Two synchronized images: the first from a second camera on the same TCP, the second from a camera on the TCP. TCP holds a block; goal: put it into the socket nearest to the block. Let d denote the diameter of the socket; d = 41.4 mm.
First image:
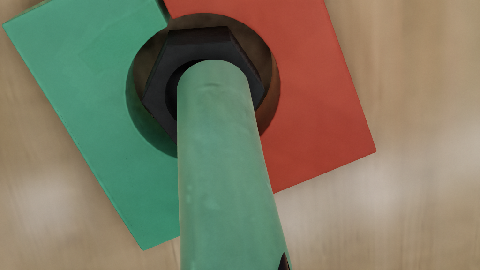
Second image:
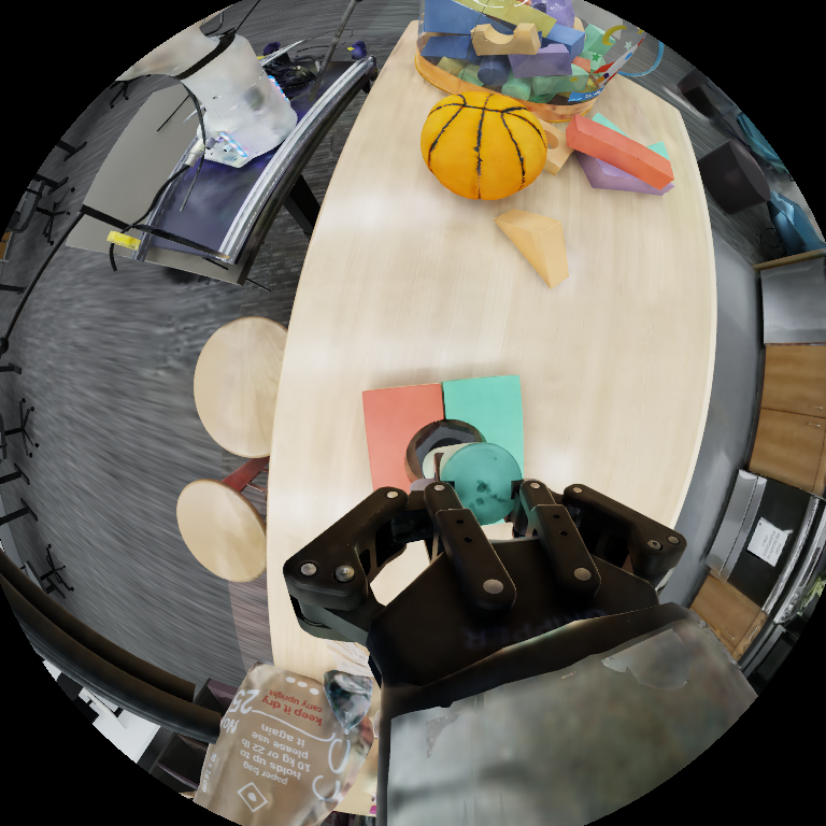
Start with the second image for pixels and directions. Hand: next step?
Swing the block's back end 6 deg to the left and 12 deg further from the camera, pivoting on its leading end. Move the block 8.1 mm to the right and 2.9 mm nearer to the camera. Then guide it straight in.
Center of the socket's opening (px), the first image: (203, 96)
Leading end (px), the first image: (213, 90)
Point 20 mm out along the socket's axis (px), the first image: (203, 109)
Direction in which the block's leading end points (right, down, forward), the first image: [-0.10, -0.61, 0.79]
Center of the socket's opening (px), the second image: (449, 458)
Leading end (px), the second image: (442, 467)
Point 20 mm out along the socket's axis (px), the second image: (451, 464)
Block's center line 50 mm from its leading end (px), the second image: (450, 470)
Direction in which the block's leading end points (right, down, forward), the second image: [-0.02, 0.12, 0.99]
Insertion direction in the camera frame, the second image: [0.02, -0.11, 0.99]
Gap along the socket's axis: 10.5 mm
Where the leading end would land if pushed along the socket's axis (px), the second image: (441, 463)
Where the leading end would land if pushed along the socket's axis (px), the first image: (212, 83)
